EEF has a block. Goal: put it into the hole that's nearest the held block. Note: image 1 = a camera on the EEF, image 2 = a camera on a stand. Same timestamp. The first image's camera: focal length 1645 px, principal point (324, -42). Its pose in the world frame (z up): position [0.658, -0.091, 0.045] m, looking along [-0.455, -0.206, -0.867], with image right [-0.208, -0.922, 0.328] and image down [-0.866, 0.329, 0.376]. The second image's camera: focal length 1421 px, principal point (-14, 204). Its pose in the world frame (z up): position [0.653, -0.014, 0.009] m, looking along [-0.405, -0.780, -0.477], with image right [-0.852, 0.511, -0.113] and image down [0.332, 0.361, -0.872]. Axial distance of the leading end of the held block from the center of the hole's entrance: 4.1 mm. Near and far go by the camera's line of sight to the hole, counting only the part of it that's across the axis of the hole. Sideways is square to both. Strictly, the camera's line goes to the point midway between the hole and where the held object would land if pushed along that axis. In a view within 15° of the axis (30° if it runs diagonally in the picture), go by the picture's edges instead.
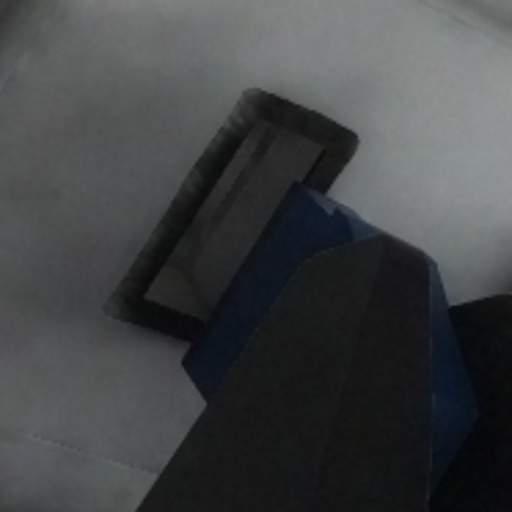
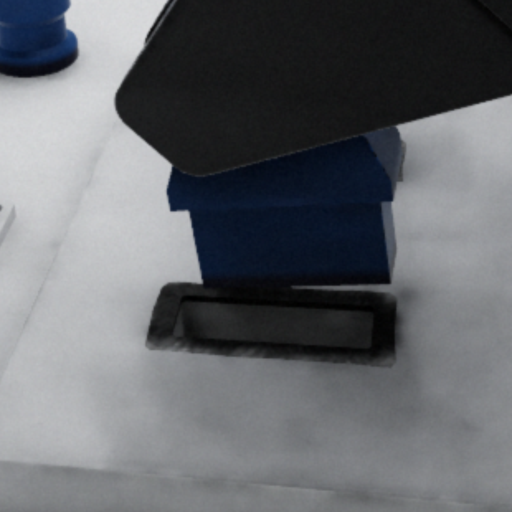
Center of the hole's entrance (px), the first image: (235, 224)
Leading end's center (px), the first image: (267, 285)
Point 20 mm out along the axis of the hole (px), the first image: (309, 361)
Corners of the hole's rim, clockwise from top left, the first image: (258, 116), (330, 148), (212, 328), (139, 301)
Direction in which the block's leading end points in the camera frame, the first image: [-0.39, -0.27, 0.88]
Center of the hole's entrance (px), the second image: (272, 320)
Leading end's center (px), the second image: (299, 268)
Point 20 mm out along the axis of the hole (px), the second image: (268, 141)
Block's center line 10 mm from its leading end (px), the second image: (285, 181)
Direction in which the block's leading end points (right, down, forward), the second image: [0.23, 0.87, 0.44]
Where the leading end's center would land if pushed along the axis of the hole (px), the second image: (299, 303)
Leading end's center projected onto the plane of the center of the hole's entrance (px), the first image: (253, 259)
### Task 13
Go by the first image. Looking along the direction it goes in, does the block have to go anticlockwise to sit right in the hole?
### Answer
Yes
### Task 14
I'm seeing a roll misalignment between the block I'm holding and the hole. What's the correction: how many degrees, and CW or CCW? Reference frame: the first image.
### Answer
3.1° CCW
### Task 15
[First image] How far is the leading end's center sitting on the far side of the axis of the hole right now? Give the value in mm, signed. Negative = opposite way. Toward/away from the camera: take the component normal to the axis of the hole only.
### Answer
4.2
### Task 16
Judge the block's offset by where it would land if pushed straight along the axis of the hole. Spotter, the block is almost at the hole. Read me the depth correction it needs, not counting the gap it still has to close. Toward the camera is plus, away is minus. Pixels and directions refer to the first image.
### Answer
+4.2 mm
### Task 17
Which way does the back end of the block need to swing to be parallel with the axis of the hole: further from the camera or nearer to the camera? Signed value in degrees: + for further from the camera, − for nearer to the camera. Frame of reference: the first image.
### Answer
3.9
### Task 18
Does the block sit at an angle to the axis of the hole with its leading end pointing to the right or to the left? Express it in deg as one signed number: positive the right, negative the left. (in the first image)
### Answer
-6.0
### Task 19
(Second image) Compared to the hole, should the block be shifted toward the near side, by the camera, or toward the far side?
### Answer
Toward the near side, 3.2 mm.
